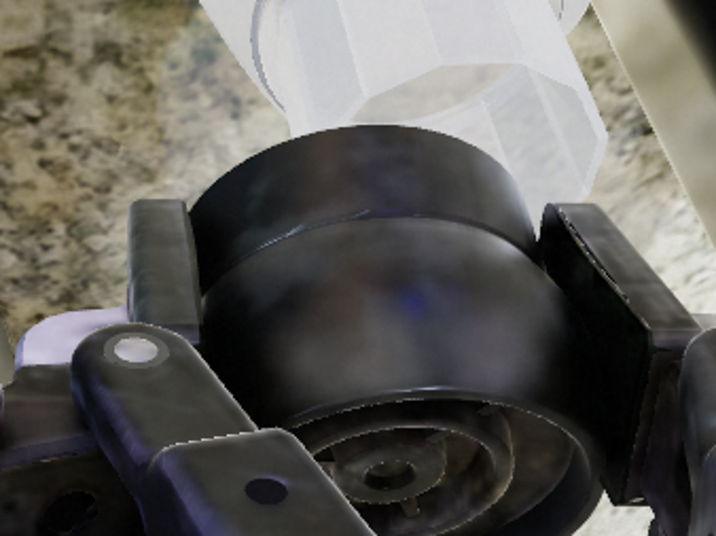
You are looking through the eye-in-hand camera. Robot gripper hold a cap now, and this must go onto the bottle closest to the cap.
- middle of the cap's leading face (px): (349, 251)
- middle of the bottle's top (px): (454, 172)
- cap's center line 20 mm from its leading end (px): (371, 374)
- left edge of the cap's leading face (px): (180, 292)
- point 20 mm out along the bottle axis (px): (489, 279)
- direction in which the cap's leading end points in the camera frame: [-0.05, -0.76, 0.65]
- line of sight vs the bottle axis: 46°
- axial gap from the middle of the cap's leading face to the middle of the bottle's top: 10.2 mm
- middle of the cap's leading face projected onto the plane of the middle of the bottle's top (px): (336, 198)
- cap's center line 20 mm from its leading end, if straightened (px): (376, 369)
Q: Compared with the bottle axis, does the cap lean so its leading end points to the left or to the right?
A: right
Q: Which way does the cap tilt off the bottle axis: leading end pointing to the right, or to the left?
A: right
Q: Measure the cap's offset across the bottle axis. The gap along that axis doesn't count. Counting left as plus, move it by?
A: -16.3 mm
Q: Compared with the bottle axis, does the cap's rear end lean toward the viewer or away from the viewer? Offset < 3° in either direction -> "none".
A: none
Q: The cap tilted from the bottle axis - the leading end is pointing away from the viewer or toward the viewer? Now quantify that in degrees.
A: 2° toward
